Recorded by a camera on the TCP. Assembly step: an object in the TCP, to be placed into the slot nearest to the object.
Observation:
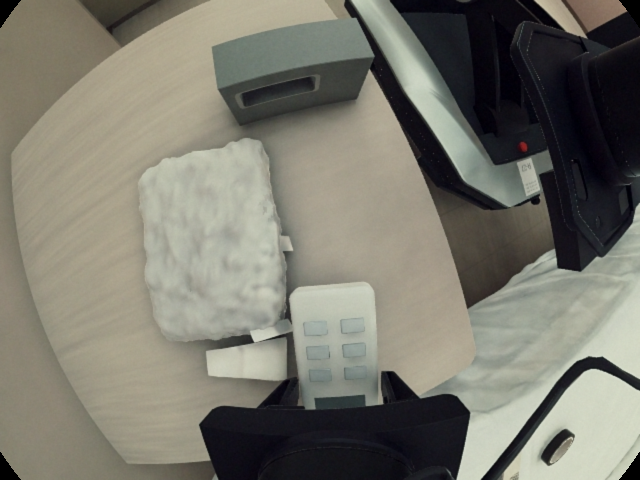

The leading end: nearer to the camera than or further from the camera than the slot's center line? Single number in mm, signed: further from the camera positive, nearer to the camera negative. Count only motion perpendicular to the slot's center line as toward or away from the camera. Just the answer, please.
-6
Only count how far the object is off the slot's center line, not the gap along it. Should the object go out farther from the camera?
Yes
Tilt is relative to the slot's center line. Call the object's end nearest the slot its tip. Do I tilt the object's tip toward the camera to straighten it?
Yes.
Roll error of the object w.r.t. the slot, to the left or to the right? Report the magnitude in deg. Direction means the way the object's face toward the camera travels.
left, 6°
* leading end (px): [331, 286]
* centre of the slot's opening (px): [278, 91]
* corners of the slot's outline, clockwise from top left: [238, 94], [315, 75], [314, 90], [244, 107]
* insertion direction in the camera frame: [-0.26, -0.97, -0.04]
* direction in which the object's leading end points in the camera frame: [-0.09, -1.00, 0.02]
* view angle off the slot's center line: 59°
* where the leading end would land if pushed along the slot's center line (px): [277, 86]
